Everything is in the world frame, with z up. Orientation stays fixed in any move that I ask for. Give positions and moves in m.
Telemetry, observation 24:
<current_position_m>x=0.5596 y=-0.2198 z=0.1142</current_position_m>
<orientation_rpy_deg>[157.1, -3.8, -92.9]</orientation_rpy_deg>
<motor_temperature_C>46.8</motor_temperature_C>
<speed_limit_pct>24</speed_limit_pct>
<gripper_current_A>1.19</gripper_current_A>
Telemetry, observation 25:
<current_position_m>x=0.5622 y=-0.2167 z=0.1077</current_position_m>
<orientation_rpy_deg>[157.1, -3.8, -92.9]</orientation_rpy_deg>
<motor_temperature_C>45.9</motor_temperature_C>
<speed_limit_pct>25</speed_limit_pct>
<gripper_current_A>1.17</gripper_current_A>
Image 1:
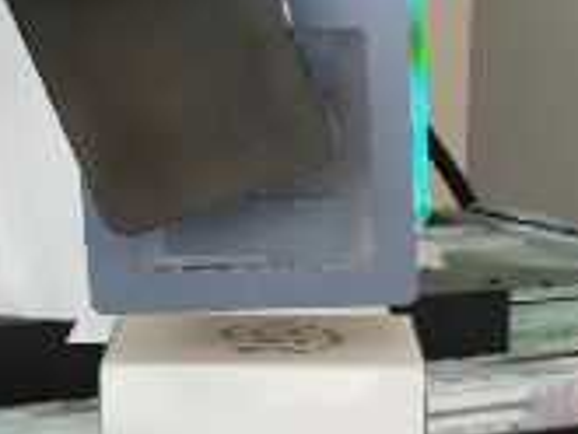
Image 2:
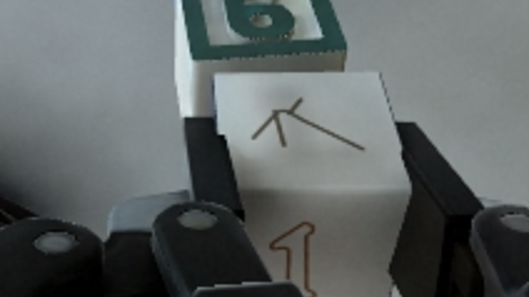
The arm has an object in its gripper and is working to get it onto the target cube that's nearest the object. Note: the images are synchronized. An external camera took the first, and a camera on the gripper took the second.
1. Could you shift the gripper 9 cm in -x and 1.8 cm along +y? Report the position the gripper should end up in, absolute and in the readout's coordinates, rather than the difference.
x=0.4722 y=-0.1987 z=0.1077

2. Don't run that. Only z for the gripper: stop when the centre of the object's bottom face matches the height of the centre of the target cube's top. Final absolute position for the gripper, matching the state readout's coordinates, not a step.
x=0.5622 y=-0.2167 z=0.1021
